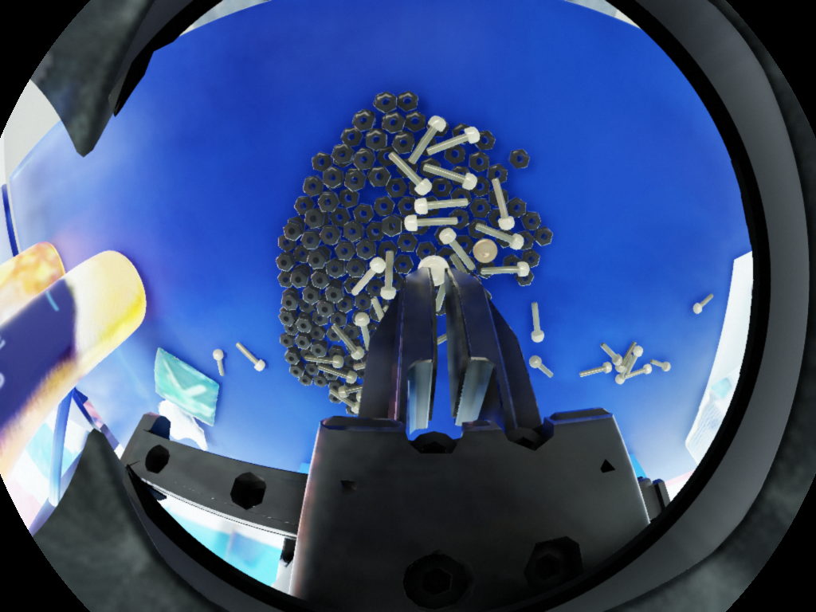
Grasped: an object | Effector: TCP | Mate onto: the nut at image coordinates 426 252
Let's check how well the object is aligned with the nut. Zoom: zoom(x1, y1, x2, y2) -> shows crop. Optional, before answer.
zoom(380, 210, 480, 310)
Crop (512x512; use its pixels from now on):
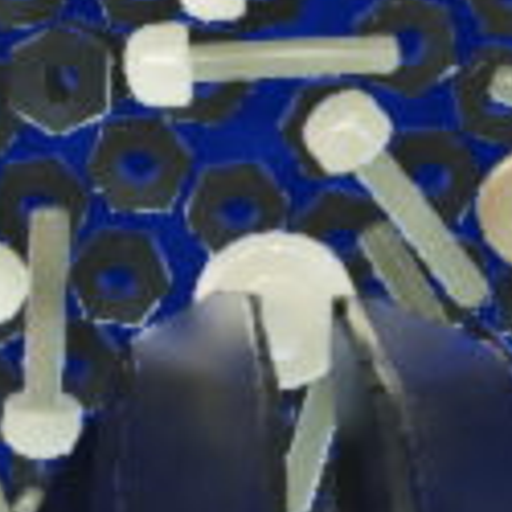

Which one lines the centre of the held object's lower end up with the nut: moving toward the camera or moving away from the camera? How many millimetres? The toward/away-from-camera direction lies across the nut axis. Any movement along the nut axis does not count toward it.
Toward, 3.2 mm

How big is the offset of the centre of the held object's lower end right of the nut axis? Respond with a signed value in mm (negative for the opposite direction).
1.9

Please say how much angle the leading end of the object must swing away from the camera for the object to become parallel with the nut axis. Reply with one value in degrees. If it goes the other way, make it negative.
3

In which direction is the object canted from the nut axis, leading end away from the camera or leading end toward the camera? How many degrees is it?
Toward, 3°
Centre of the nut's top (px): (238, 216)
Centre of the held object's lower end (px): (274, 307)
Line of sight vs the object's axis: 23°
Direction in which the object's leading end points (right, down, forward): [0.01, -0.50, 0.87]
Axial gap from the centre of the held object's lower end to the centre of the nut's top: 12.7 mm
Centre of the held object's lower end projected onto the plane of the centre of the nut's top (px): (266, 252)
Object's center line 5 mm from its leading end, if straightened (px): (277, 332)
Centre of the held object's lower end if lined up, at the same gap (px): (242, 267)
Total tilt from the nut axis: 3°
